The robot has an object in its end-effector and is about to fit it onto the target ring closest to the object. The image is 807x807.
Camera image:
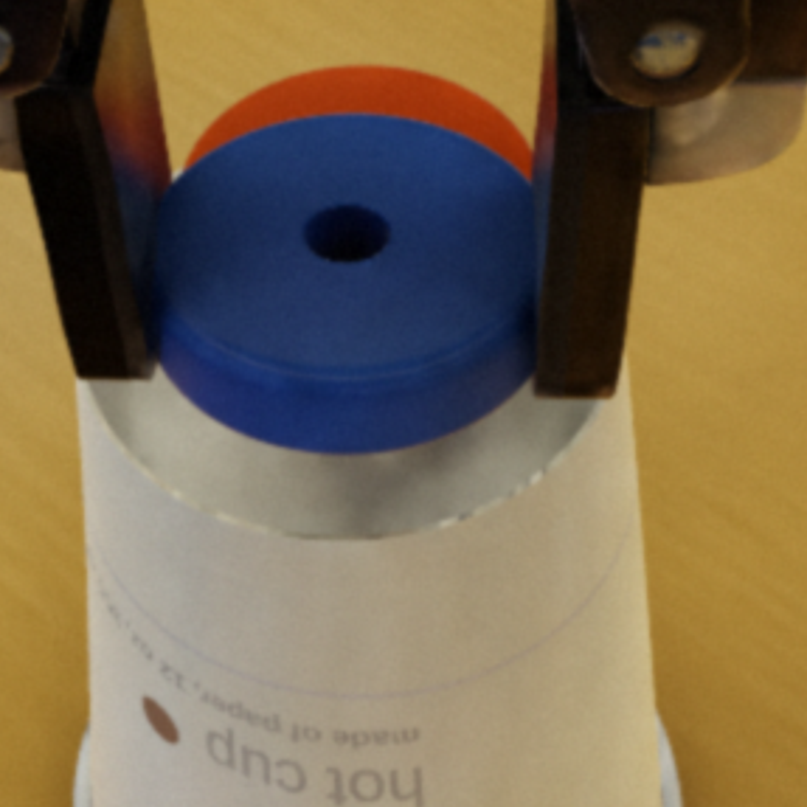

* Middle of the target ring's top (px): [358, 180]
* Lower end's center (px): [349, 313]
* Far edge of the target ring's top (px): [351, 58]
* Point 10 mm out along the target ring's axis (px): [354, 108]
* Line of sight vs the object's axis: 47 deg
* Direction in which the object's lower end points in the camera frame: [0.06, 0.78, 0.63]
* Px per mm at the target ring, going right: 9.9
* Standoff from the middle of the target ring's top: 4.2 mm
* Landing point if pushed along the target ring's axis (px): [351, 342]
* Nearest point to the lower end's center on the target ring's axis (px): [356, 150]
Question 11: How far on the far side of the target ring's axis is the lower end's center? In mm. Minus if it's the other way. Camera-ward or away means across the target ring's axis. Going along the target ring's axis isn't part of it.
-21.4
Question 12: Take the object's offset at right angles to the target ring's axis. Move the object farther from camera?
Yes
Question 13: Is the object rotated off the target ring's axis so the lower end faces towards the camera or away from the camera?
Towards
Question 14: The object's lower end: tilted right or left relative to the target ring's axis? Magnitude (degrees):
1 deg left
